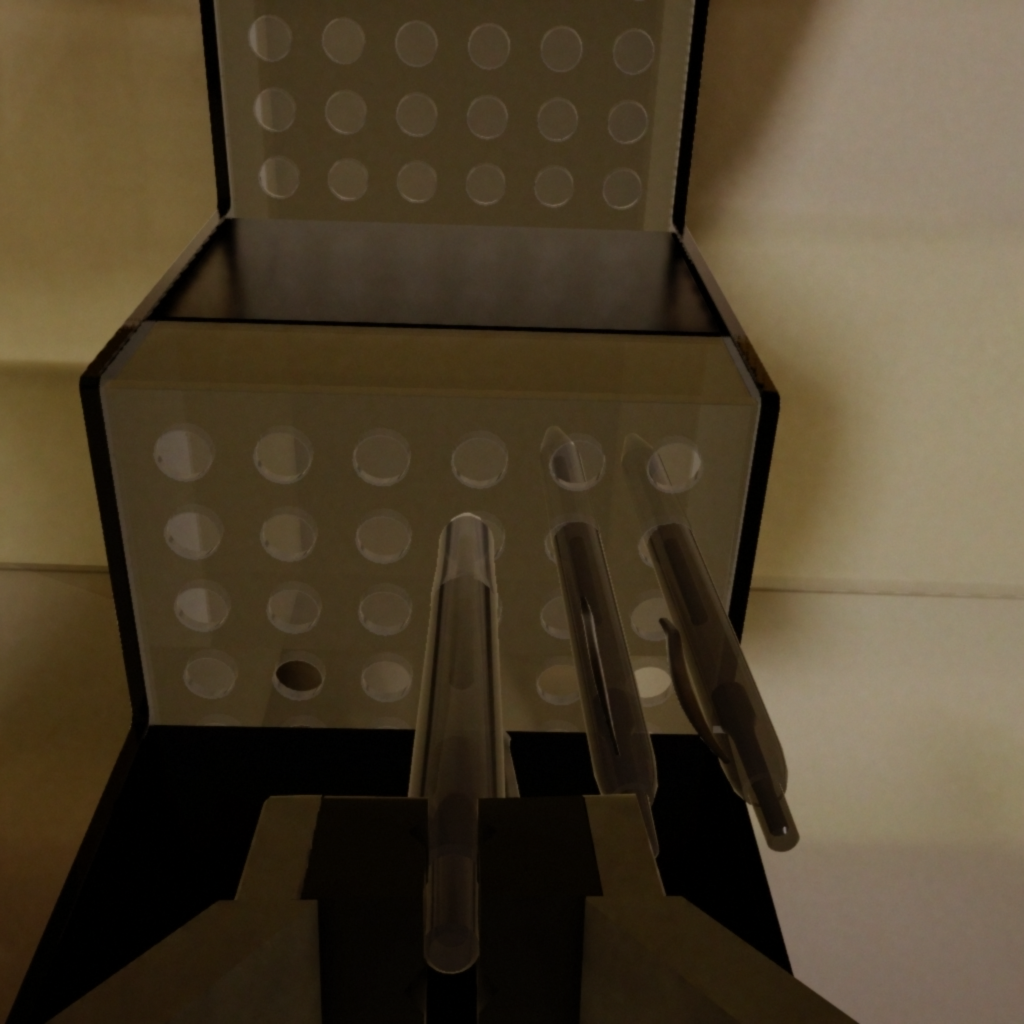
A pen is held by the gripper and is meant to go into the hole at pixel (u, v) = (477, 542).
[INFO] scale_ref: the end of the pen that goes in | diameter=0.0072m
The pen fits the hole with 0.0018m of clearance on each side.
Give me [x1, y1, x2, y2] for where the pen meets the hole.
[280, 410, 570, 700]
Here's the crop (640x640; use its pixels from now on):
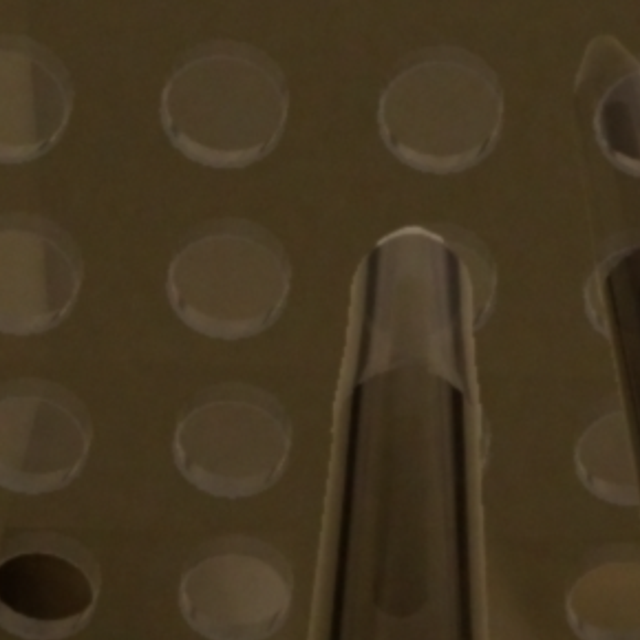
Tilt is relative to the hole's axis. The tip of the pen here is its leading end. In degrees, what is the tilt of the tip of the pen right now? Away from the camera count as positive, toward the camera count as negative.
+15.9°
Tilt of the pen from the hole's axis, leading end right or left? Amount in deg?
0.2° left
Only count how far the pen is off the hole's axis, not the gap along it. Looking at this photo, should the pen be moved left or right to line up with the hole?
It should be moved right.
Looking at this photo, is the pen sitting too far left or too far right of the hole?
It's sitting too far left.
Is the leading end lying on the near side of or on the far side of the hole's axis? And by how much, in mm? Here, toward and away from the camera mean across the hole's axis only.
9.1 mm to the near side
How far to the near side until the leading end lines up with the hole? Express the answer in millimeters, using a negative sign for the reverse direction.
-9.1
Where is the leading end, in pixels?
x=413, y=243
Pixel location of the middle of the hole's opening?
x=436, y=291
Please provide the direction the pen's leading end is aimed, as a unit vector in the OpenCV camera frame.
[-0.03, -0.25, 0.97]
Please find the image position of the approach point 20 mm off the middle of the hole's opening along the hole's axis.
x=433, y=407
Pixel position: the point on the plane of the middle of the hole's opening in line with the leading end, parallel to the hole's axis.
x=415, y=210
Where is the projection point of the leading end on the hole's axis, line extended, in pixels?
x=435, y=325
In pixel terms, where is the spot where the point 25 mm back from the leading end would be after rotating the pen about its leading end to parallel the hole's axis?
x=406, y=392
